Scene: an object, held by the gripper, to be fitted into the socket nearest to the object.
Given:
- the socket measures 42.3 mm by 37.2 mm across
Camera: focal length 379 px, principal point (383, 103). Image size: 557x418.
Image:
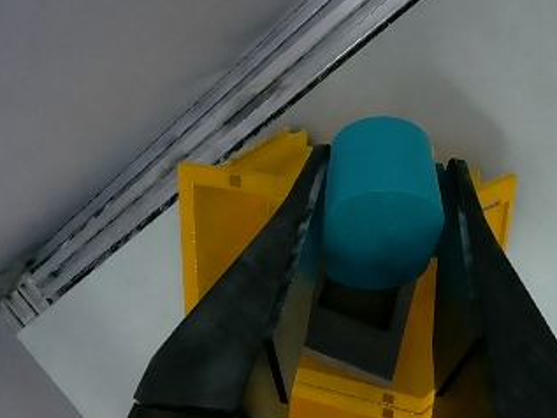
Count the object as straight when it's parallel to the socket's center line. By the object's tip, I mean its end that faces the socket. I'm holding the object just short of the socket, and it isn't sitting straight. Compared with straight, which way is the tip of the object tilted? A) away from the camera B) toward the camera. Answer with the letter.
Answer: B
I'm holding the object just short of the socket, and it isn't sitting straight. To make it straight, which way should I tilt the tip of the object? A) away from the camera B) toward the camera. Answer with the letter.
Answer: A
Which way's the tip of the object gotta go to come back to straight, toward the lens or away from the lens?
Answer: Away
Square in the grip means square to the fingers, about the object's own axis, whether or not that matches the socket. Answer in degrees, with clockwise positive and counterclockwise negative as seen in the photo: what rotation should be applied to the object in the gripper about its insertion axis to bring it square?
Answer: +6°
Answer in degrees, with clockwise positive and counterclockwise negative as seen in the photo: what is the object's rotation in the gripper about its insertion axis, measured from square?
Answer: -6°
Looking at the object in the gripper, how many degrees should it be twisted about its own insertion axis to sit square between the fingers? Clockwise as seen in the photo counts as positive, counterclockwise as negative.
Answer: 6°
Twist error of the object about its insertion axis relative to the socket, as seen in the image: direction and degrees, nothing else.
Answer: counterclockwise 19°
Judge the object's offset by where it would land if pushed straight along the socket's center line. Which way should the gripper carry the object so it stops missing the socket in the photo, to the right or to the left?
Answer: It should carry it to the left.
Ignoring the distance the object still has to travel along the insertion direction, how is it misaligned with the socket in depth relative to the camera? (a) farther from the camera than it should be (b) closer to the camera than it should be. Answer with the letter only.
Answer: b
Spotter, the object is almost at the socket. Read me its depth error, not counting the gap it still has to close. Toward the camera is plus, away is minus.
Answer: +10.3 mm
